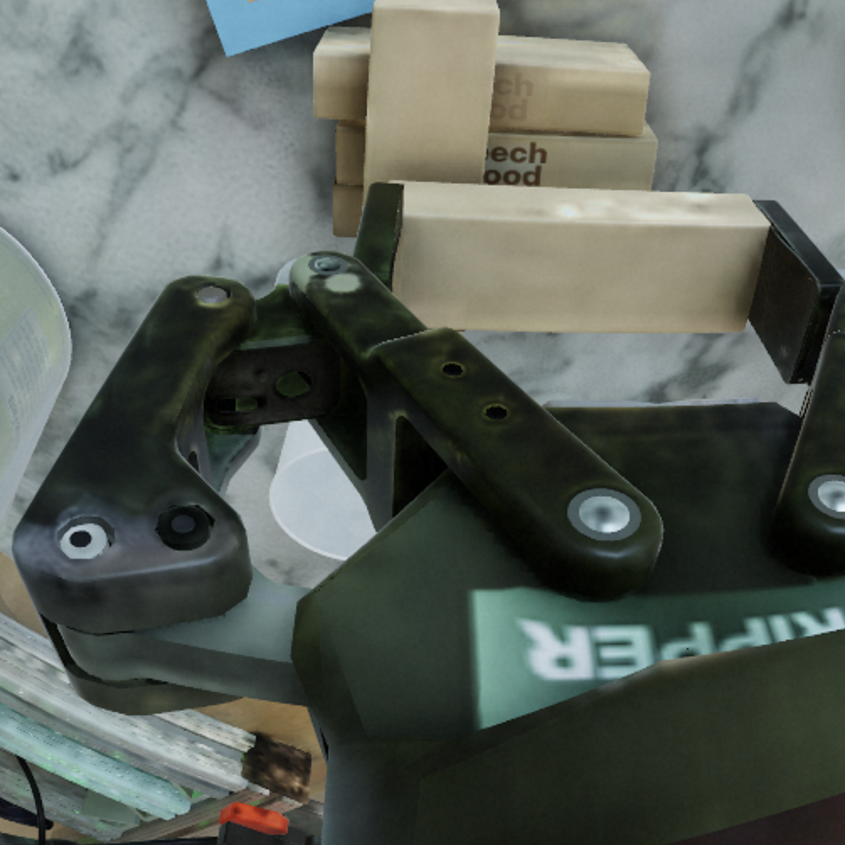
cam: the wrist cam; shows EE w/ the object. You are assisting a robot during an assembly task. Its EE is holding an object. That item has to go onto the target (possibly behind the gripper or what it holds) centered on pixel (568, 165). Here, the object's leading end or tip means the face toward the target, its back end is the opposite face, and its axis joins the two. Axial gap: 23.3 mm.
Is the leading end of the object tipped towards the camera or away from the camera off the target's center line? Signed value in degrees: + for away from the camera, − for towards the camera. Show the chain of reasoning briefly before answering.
Leading end at (567, 242)
10 mm back along its center line: (574, 266)
If it were straight, that would be at (574, 267)
The difference has a component of 0.7 px towards the camera
At about 4.28 px/mm, that's 0.7 / 4.28 = 0.2 mm
Its back end leans asin(0.2 / 10) = 1° that way, so its leading end points away from the camera
Answer: 1
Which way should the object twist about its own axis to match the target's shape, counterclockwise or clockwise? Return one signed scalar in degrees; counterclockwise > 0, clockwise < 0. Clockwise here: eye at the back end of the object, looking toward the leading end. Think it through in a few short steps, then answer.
Across its leading end, its midline runs from (385, 234) to (736, 246)
Matched to the target, that would run from (385, 235) to (736, 245)
So it's rolled about 0°
Answer: 0
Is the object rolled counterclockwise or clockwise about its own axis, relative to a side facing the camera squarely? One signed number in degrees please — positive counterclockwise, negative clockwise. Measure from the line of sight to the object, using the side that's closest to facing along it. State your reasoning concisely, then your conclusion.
Across its leading end, its midline runs from (385, 234) to (736, 246)
Square to the camera, that would run from (395, 290) to (738, 189)
So it's rolled about 21° clockwise
Answer: -21
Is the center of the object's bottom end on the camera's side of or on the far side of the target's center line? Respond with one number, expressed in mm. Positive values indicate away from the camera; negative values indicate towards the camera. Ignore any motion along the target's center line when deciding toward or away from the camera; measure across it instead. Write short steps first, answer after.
Leading end at (567, 242), target at (568, 165)
Gap along the axis ≈ 23.3 mm
Pushed straight on, it lands at (553, 193)
Its miss has a component of 22.0 px away from the camera
Scale that way ≈ 3.87 px/mm
Offset = 22.0 / 3.87 = 5.7 mm
Answer: 5.7
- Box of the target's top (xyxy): [475, 131, 660, 197]
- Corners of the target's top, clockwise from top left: (479, 131), (660, 139), (651, 197), (475, 191)
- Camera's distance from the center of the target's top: 18.7 cm
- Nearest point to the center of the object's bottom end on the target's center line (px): (585, 211)
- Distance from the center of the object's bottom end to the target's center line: 7.8 mm
